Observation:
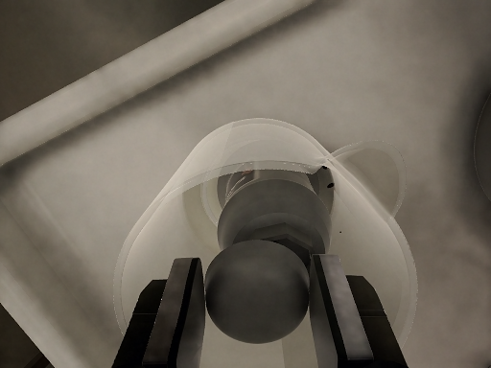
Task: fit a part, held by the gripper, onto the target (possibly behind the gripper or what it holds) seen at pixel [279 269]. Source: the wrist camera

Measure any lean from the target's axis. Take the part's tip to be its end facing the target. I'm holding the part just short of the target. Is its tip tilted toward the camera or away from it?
Toward the camera.
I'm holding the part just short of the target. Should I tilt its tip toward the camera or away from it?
Away from the camera.
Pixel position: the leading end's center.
[256, 285]
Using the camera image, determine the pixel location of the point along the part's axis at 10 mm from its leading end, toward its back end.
[257, 308]
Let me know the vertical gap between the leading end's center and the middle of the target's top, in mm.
7
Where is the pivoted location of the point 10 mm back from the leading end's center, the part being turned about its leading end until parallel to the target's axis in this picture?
[257, 306]
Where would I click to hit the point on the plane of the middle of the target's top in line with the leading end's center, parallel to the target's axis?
[256, 273]
